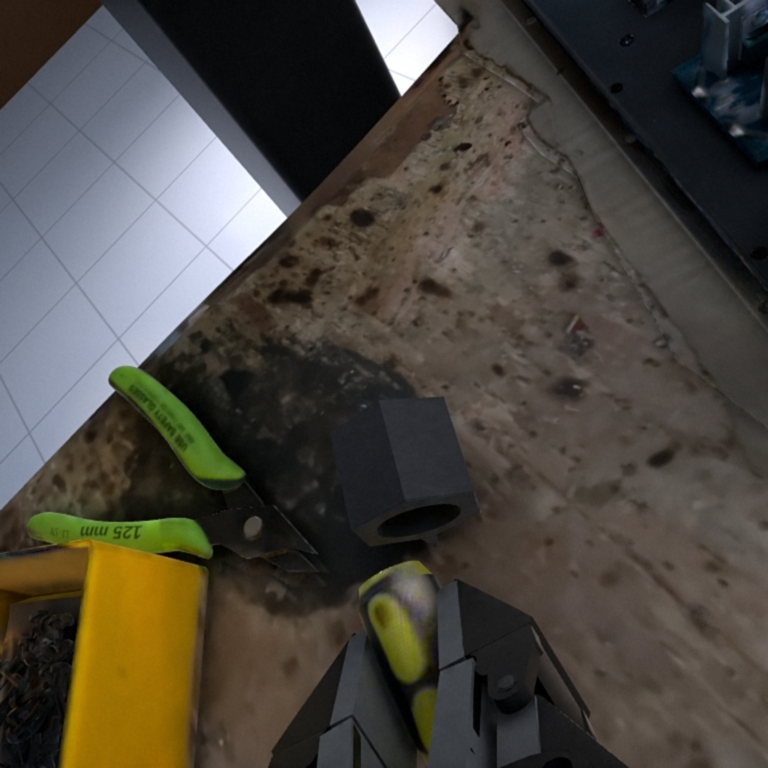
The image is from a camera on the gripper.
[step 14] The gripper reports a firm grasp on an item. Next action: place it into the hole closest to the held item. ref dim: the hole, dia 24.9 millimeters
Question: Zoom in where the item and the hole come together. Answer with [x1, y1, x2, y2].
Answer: [250, 430, 540, 720]
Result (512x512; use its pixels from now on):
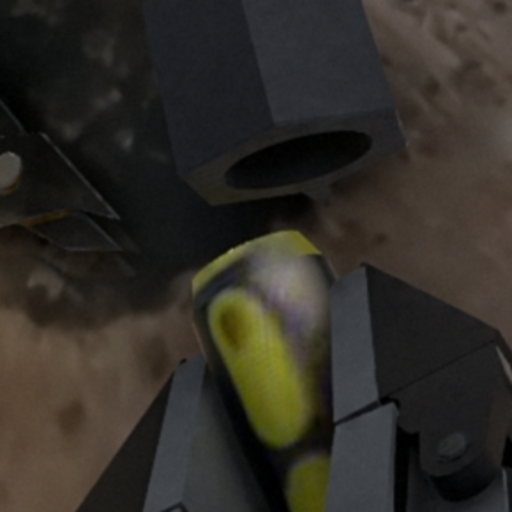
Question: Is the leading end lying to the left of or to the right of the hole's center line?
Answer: left
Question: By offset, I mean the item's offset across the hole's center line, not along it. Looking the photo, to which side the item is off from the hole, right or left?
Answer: Left
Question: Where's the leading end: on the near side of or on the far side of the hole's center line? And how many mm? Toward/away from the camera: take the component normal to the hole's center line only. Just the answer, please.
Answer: 7.2 mm to the far side
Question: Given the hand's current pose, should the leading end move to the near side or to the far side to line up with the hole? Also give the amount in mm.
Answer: 7.2 mm to the near side
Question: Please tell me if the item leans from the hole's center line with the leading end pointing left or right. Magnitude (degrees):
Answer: 10° left
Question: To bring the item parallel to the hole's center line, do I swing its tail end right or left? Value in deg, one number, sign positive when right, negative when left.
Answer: -10
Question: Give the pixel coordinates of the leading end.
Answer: (243, 250)
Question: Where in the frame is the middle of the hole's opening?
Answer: (298, 161)
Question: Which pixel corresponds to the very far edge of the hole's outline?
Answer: (301, 182)
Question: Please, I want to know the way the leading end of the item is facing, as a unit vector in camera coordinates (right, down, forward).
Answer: [-0.40, -0.78, 0.48]
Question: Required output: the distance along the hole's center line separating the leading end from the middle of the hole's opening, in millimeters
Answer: 9.8
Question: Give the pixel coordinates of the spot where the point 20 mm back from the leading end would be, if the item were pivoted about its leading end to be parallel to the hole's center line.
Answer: (273, 379)
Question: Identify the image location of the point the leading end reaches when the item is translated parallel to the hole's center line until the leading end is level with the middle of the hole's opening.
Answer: (229, 192)
